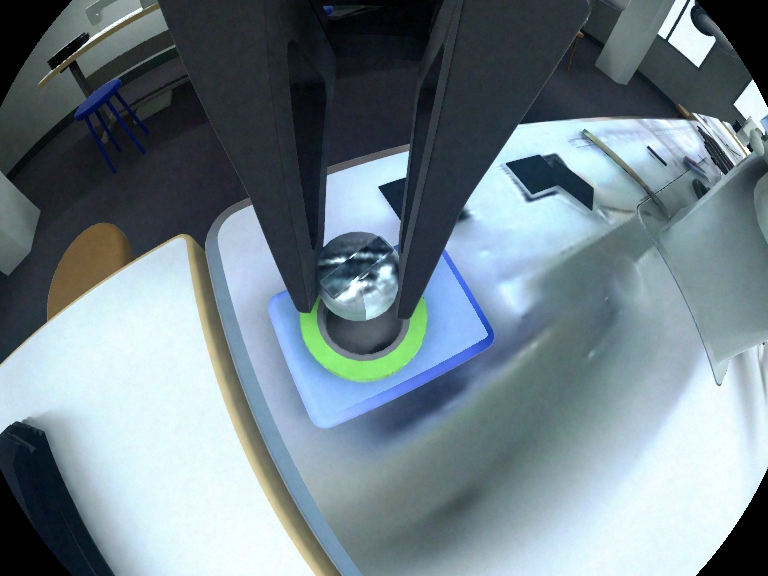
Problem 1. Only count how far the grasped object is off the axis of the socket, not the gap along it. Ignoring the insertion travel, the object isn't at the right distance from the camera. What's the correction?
Bring it closer to the camera.

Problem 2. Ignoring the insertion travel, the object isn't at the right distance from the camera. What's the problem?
It's too far from the camera.

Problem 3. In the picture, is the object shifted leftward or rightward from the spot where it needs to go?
It's shifted leftward.

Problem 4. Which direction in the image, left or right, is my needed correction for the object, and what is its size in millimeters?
Right, 1 mm

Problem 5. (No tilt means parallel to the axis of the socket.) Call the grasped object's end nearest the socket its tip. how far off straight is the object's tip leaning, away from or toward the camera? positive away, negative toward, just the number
+3°

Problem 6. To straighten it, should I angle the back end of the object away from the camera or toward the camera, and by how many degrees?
Away from the camera, 3 degrees
